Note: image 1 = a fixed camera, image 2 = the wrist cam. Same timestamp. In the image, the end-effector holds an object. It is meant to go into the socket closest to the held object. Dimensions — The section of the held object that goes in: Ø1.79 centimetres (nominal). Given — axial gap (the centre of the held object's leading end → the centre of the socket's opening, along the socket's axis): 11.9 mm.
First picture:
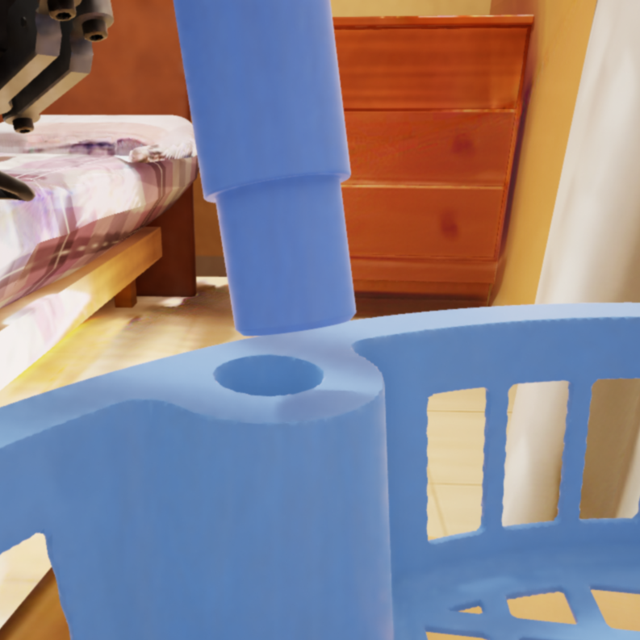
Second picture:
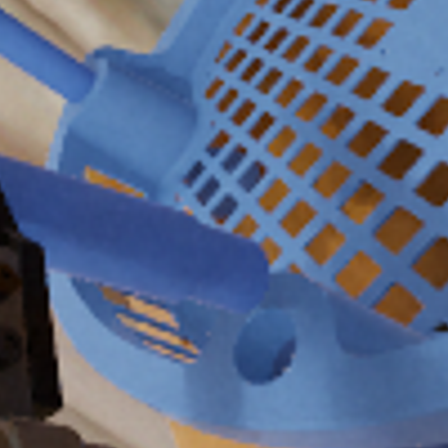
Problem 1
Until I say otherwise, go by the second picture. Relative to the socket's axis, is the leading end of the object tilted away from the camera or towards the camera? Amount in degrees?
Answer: 7 degrees away
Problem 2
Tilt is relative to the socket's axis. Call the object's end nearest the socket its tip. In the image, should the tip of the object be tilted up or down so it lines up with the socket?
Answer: down
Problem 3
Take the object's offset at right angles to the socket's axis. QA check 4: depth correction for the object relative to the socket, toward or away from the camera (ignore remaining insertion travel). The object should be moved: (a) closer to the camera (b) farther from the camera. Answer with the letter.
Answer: a
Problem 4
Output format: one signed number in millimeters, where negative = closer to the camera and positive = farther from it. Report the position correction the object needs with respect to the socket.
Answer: -2.4
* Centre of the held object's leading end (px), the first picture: (296, 327)
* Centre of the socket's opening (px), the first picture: (269, 373)
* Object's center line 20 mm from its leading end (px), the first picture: (277, 189)
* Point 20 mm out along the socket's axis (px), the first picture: (270, 257)
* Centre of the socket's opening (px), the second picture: (264, 345)
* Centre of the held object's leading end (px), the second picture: (244, 275)
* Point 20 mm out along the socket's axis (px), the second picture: (199, 303)
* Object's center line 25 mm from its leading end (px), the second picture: (159, 250)
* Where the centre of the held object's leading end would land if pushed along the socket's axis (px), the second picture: (282, 299)
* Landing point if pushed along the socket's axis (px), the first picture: (294, 400)
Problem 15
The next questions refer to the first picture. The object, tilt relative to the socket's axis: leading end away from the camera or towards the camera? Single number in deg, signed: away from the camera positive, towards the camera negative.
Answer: -13
